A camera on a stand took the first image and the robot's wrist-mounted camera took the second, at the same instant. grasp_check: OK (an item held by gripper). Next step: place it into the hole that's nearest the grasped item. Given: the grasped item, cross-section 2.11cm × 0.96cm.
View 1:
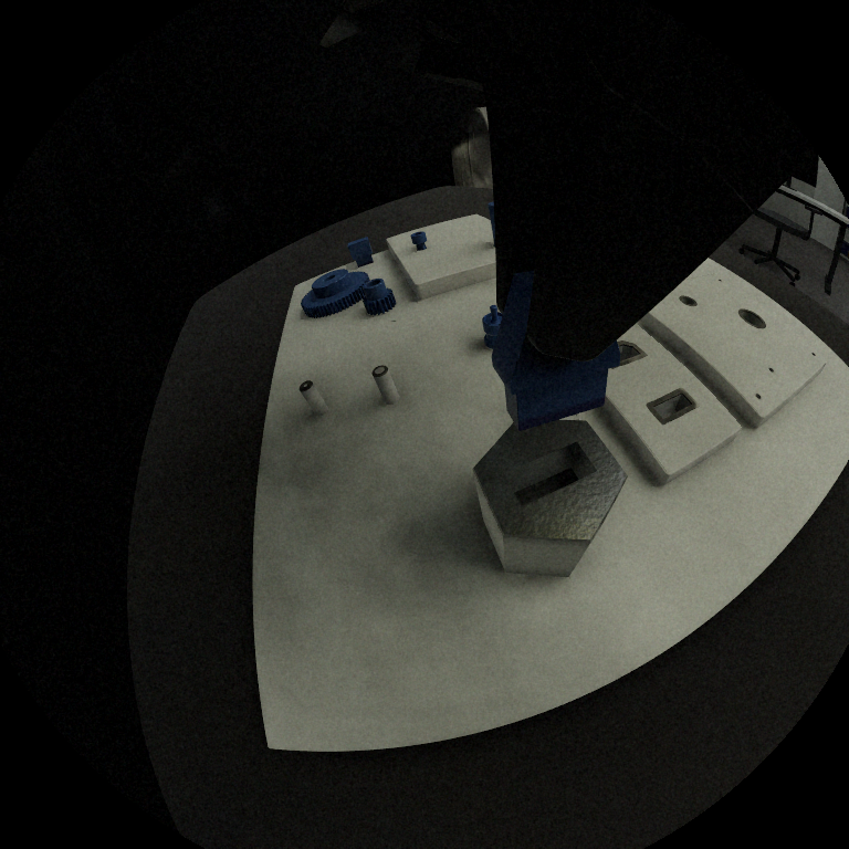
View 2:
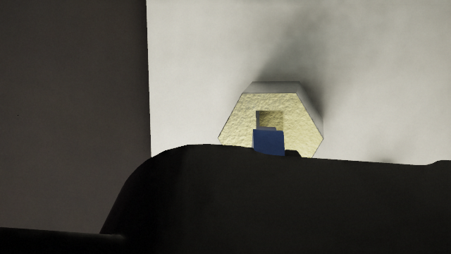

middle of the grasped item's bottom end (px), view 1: [556, 407]
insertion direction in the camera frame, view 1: [0.23, 0.64, 0.73]
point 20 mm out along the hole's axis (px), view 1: [557, 420]
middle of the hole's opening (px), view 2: [269, 138]
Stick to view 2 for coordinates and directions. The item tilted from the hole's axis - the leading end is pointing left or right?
left
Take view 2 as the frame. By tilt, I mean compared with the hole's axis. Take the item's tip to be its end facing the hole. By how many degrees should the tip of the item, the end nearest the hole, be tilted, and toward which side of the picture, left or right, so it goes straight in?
9° to the right
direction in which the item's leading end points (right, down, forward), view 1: [0.23, 0.75, 0.62]
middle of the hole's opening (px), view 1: [551, 472]
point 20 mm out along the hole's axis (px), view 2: [264, 151]
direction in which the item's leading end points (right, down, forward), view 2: [0.02, -0.25, 0.97]
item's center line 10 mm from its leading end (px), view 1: [556, 363]
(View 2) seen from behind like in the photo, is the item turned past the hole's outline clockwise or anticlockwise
clockwise
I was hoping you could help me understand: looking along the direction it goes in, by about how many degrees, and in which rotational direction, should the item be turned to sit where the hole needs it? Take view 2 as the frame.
5° counterclockwise
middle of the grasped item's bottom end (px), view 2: [264, 152]
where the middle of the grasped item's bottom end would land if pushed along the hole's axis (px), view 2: [270, 137]
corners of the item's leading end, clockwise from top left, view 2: [256, 126], [275, 127], [271, 178], [252, 177]
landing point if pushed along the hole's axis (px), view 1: [548, 472]
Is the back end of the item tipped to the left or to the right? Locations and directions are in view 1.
left
